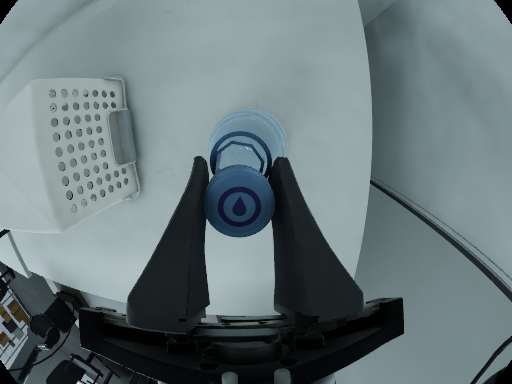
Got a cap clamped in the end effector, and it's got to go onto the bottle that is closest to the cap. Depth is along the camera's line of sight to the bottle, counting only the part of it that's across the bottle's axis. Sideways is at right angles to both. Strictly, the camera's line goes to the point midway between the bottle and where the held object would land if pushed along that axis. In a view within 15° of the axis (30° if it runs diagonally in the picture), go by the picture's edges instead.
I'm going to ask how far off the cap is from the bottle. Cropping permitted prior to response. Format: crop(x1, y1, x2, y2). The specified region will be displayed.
crop(180, 110, 340, 270)
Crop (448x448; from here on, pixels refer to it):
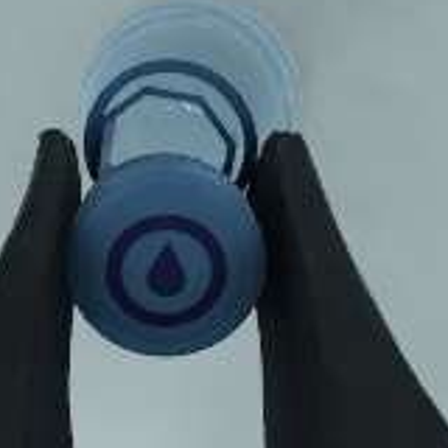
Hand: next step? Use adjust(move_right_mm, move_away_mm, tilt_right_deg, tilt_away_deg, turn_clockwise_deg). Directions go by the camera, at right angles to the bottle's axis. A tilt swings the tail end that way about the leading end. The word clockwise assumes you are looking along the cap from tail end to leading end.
adjust(-5.8, -12.5, -7, 4, 0)
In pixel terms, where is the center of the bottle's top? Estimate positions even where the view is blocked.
[161, 159]
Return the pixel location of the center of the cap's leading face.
[164, 242]
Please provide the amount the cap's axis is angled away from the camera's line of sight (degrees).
20°
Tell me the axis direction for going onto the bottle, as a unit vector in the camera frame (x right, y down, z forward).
[0.03, -0.33, 0.94]
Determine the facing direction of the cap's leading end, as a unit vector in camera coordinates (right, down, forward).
[-0.10, -0.32, 0.94]
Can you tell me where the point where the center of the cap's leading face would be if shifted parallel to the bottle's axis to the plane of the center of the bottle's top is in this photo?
[166, 237]
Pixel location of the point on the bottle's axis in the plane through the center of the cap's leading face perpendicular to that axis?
[159, 163]
